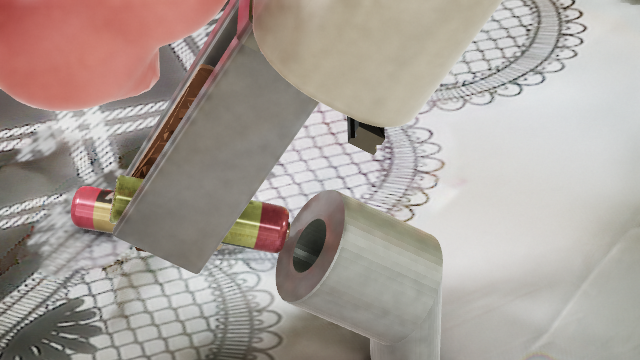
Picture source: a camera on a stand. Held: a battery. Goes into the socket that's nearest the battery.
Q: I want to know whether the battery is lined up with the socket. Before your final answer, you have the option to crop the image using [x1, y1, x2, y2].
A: [230, 160, 370, 300]
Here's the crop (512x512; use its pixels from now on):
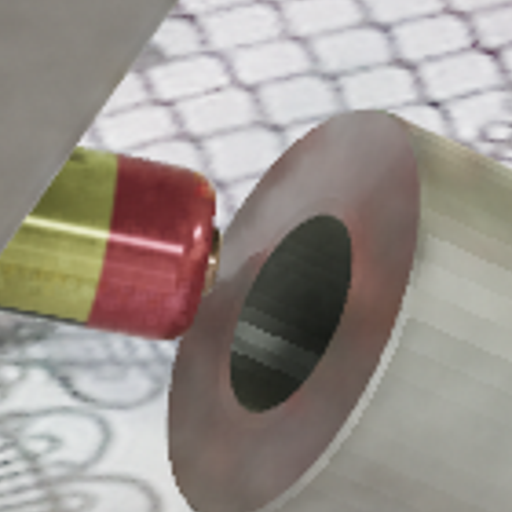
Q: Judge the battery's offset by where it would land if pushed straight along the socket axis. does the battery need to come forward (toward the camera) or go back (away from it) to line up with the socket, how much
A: forward, 2 mm
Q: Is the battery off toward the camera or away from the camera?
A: away from the camera
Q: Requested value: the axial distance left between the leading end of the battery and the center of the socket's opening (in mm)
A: 7 mm
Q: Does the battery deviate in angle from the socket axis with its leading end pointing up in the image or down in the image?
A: Up
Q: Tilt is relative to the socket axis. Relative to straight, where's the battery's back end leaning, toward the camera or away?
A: It's leaning away from the camera.
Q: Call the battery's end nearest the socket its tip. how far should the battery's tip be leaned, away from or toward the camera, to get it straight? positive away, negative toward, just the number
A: +19°
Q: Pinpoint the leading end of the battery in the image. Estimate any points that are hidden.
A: (215, 262)
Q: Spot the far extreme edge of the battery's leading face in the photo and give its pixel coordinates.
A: (208, 252)
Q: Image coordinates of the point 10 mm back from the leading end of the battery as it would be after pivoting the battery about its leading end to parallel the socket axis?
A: (108, 214)
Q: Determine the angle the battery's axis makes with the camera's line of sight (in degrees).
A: 83 degrees
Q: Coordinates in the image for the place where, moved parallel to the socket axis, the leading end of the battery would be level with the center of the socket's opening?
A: (287, 294)
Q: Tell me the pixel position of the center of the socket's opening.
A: (290, 313)
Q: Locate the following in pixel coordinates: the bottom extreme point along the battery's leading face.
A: (200, 338)
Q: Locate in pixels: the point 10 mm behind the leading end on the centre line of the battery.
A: (88, 238)
